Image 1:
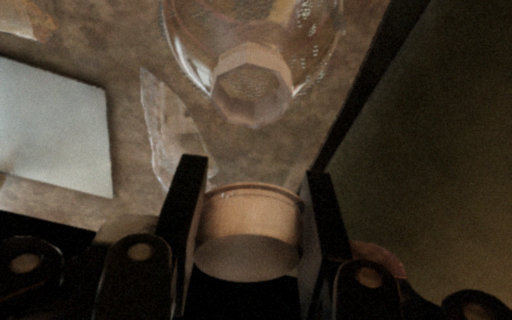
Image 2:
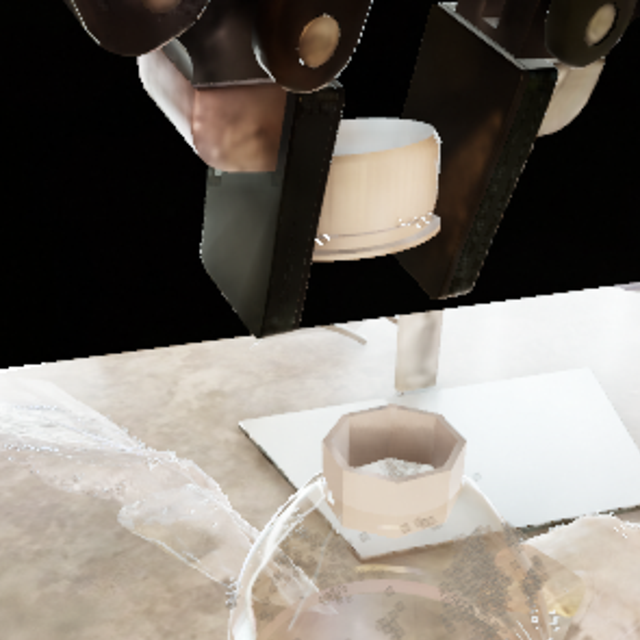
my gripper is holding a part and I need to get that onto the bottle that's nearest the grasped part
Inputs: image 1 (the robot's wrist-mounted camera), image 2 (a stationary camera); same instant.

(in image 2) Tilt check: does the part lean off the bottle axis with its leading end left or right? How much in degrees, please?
Right, 3 deg

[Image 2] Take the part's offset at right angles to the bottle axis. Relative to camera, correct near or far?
Near

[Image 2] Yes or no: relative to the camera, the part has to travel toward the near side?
Yes

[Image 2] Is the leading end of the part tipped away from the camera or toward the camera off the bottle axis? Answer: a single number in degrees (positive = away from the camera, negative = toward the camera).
-4

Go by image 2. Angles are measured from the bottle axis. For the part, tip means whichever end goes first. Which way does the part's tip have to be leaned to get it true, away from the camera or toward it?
Away
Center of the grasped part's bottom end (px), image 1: (250, 213)
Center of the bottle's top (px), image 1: (250, 98)
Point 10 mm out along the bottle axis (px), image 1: (250, 120)
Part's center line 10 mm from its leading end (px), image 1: (249, 246)
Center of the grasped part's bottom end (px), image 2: (344, 231)
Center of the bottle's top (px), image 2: (394, 440)
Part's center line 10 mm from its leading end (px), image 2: (341, 165)
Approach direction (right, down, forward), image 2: [0.02, 0.78, 0.62]
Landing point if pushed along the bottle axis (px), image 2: (343, 409)
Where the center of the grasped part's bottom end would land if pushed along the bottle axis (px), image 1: (250, 131)
